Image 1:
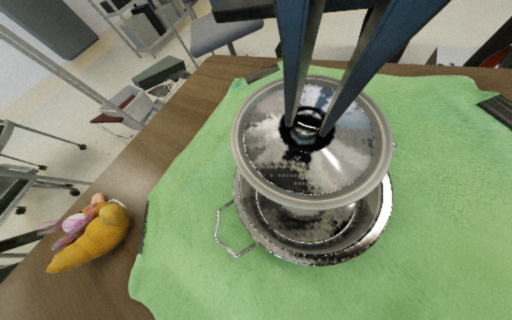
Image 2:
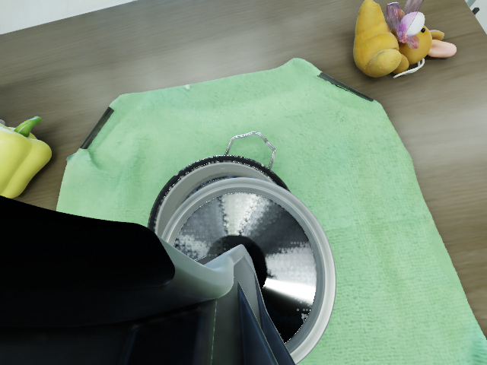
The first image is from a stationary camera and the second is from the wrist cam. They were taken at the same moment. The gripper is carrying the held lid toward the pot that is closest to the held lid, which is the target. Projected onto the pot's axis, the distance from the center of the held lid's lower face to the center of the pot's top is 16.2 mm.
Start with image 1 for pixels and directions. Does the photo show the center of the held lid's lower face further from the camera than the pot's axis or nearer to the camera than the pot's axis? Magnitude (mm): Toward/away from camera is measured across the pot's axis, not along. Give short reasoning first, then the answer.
Image 1: leading end at (304,131), pot at (301,176)
Image 2: leading end at (236,267), pot at (221,227)
Let g be the gap along the axis, d the offset away from image 1's camera, and s the offset to the right in image 1
s ≈ 1.6 mm
In image 1 it looks 29.3 mm out along the axis: 0.35 g + 0.93 d - 0.02 s = 29.3
In image 2 it looks -15.2 mm out along the axis: 0.21 g - 0.77 d + 0.6 s = -15.2
Solving: g = 16.3 mm, d = 25.4 mm
Answer: 25.4 mm further
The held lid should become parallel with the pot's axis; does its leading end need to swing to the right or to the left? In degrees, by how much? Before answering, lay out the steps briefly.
Leading end at (304,131)
10 mm back along its center line: (307,122)
If it were straight, that would be at (304,121)
The difference has a component of 2.8 px to the right
At about 1.78 px/mm, that's 2.8 / 1.78 = 1.6 mm
Its back end leans asin(1.6 / 10) = 9° that way, so its leading end points to the left
Answer: 9° right
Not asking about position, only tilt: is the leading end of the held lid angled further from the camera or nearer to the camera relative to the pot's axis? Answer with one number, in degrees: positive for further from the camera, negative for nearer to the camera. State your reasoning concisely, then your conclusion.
Leading end at (304,131)
10 mm back along its center line: (307,122)
If it were straight, that would be at (304,121)
The difference has a component of 1.0 px nearer to the camera
At about 1.32 px/mm, that's 1.0 / 1.32 = 0.8 mm
Its back end leans asin(0.8 / 10) = 5° that way, so its leading end points further from the camera
Answer: +5
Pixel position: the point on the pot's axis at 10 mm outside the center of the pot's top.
(301,171)
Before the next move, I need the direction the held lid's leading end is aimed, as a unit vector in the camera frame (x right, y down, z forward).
[0.12, 0.38, 0.92]
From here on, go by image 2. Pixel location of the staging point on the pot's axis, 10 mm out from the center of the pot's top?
(218,226)
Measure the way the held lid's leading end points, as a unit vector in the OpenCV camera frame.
[0.27, 0.24, 0.93]
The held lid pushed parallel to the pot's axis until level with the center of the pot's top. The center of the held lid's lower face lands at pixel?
(240,264)
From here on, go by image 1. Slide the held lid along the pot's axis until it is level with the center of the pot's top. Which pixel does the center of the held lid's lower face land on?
(304,145)
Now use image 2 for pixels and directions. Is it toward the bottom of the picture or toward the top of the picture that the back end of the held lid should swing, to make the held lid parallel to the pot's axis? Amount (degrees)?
1° up
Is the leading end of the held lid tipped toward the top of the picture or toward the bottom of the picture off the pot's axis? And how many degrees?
1° up
